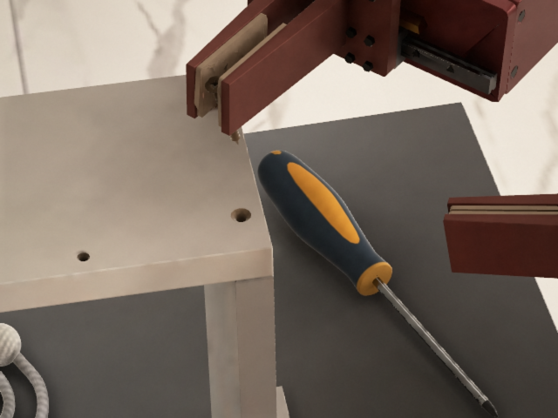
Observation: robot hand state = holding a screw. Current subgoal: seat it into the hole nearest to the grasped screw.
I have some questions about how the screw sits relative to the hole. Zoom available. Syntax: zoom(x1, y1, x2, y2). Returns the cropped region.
zoom(150, 100, 320, 270)
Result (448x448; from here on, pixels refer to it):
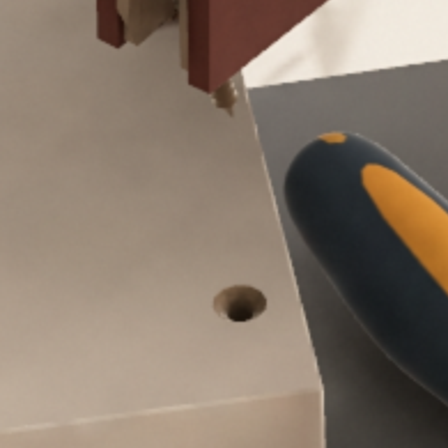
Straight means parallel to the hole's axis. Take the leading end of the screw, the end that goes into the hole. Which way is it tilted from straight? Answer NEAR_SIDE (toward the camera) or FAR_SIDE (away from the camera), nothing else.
FAR_SIDE
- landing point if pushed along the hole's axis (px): (240, 306)
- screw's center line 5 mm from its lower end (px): (224, 97)
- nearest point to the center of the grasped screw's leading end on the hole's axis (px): (232, 115)
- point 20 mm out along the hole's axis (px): (235, 197)
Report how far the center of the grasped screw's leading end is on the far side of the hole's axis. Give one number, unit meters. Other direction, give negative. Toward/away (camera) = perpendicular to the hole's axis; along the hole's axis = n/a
-0.0006
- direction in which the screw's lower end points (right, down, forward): [0.21, 0.55, 0.81]
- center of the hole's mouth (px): (239, 303)
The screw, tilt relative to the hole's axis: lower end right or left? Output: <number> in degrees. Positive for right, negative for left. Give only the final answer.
12
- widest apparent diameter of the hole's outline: 46 px
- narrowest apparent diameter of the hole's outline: 31 px
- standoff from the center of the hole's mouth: 0.0349 m
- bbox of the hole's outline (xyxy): [217, 288, 262, 319]
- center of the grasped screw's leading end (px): (232, 118)
